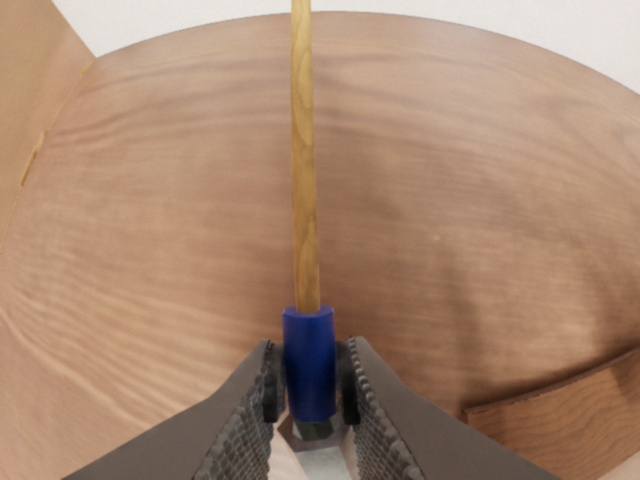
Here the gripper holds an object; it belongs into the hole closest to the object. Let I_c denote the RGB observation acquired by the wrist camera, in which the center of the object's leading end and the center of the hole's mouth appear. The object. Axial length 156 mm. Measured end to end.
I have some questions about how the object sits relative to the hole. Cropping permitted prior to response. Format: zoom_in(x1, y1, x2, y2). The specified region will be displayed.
zoom_in(160, 230, 410, 480)
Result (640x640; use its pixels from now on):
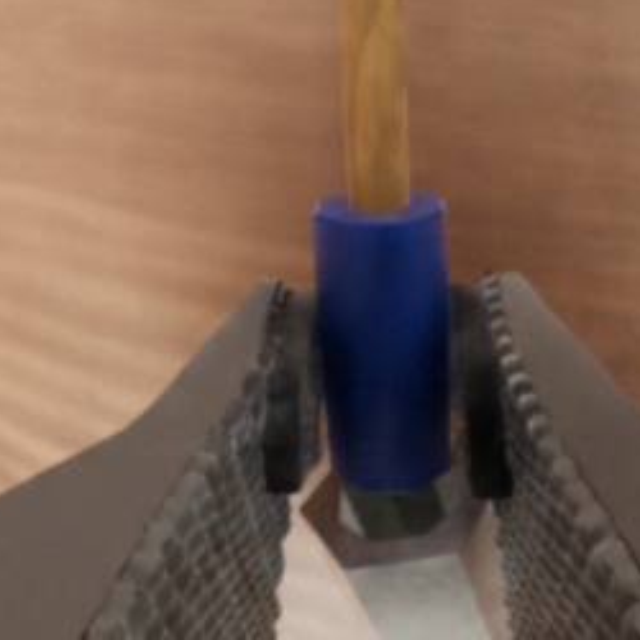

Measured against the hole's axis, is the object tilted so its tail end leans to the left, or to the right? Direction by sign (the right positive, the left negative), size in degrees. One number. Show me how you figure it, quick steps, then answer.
Leading end at (391, 462)
50 mm back along its center line: (374, 84)
If it were straight, that would be at (271, 111)
The difference has a component of 110.4 px to the right
At about 9.23 px/mm, that's 110.4 / 9.23 = 12.0 mm
Its tail end leans asin(12.0 / 50) = 14° that way, so its leading end points to the left
=> 14

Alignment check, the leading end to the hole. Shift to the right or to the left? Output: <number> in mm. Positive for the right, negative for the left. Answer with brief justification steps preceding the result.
Leading end at (391, 462), hole at (399, 494)
Gap along the axis ≈ 6.3 mm
Pushed straight in, it lands at (403, 492)
Its miss has a component of 4.0 px to the right
Scale that way ≈ 7.42 px/mm
Offset = 4.0 / 7.42 = 0.5 mm
=> -0.5

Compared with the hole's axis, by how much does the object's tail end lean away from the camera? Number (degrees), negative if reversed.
6
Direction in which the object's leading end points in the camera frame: [0.03, 1.00, 0.03]
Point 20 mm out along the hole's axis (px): (358, 388)
